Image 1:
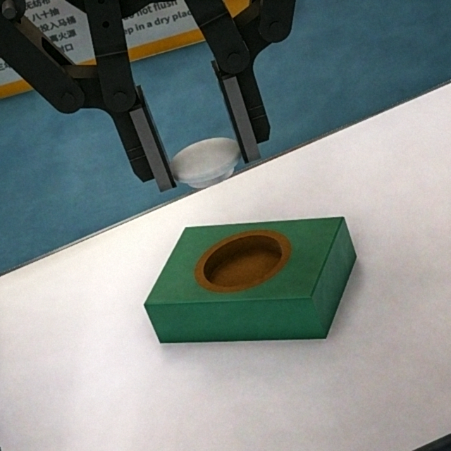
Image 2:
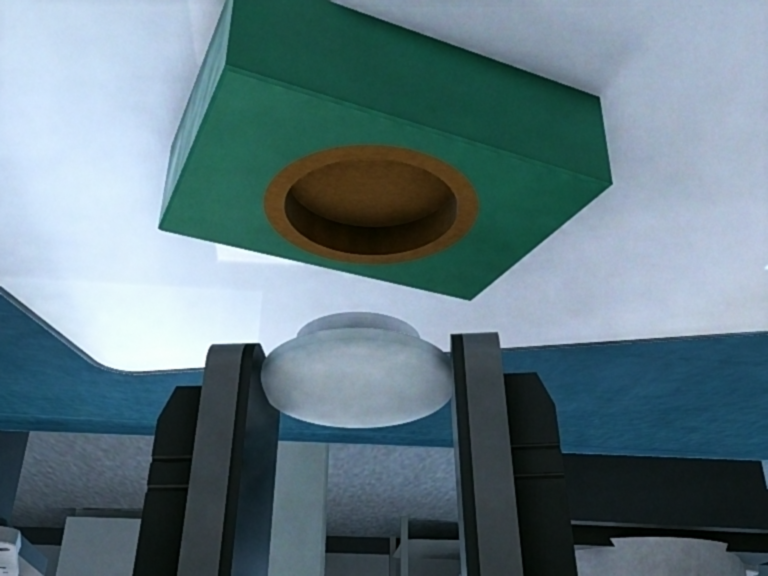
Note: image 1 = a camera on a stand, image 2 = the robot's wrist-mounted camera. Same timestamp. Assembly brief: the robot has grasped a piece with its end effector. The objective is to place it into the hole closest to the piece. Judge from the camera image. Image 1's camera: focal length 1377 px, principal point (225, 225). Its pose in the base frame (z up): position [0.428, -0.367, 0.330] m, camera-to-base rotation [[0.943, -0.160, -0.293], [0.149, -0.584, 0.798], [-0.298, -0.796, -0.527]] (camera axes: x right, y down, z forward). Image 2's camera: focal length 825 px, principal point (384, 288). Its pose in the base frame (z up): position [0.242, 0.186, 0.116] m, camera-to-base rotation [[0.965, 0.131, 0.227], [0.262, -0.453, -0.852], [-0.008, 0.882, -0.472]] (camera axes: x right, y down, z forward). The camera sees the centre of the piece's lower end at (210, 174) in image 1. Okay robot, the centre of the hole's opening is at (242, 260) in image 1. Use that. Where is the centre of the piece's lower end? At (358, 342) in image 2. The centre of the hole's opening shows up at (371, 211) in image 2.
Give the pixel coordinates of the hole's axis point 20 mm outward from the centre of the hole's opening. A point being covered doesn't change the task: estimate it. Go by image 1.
(227, 219)
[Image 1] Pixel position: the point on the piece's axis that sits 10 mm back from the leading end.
(202, 152)
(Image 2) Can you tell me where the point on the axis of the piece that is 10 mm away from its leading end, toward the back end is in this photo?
(357, 402)
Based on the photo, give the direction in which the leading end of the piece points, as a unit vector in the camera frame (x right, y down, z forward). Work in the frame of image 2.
[-0.01, -0.86, 0.52]
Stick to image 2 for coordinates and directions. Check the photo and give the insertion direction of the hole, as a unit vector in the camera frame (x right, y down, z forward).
[0.01, -0.88, 0.47]
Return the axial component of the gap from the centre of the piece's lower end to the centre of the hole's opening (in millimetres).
33
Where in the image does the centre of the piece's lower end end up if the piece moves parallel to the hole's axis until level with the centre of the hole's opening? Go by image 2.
(362, 165)
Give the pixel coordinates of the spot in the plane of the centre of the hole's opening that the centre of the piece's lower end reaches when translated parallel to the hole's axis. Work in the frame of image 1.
(235, 242)
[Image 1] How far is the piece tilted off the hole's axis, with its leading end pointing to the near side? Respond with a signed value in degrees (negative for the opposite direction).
3
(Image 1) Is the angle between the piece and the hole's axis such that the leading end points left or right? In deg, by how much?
1° left
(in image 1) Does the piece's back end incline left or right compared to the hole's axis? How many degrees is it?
1° right
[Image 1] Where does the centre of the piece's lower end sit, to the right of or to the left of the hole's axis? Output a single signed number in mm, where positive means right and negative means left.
0
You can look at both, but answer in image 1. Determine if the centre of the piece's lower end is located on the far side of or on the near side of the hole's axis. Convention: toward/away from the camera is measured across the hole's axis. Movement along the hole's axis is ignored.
Far side
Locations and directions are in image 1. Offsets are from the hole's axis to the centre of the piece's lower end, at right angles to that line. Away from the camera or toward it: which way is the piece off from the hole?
away
